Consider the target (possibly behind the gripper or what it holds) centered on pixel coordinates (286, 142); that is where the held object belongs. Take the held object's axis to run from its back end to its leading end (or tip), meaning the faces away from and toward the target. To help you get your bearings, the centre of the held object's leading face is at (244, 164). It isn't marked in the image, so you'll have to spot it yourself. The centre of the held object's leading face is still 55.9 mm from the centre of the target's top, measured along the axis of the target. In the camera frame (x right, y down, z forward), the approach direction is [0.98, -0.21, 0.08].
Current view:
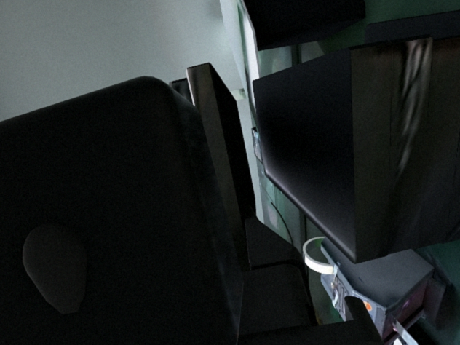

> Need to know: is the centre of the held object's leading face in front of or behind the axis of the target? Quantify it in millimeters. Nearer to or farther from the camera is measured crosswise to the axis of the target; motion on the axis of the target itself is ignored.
Hard to tell from this view: probably between 28 mm in front and 13 mm in front. I'd look again from closer, or from another side.
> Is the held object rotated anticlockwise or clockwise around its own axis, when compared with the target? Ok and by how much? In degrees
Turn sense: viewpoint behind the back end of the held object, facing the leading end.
anticlockwise, 7 deg
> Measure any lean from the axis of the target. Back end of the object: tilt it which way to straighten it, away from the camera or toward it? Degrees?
Toward the camera, 12°
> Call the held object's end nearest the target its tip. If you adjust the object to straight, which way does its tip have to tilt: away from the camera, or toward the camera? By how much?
Away from the camera, 12 degrees
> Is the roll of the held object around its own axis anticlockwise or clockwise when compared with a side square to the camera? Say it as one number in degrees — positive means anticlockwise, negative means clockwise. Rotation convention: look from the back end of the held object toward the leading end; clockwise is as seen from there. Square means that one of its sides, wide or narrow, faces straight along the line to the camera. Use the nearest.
-9
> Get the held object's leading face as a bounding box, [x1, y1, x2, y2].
[209, 60, 263, 317]
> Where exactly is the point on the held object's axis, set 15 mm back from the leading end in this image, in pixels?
(230, 167)
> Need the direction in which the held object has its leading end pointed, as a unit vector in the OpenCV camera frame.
[0.97, -0.18, -0.13]
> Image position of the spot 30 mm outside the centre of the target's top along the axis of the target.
(261, 147)
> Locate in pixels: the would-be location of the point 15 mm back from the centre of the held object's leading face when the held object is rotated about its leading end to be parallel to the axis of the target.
(230, 167)
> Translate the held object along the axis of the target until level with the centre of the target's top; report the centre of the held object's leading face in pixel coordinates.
(294, 153)
